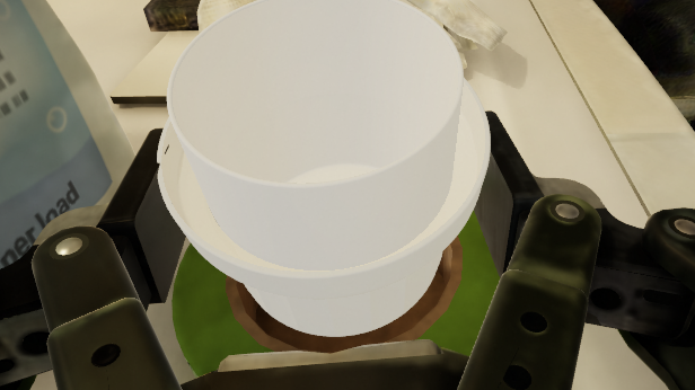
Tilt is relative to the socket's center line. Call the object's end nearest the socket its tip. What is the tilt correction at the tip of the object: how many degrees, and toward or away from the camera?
12° toward the camera

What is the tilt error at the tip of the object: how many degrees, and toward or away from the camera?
12° away from the camera

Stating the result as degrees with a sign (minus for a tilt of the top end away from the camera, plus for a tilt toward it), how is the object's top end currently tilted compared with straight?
+12°
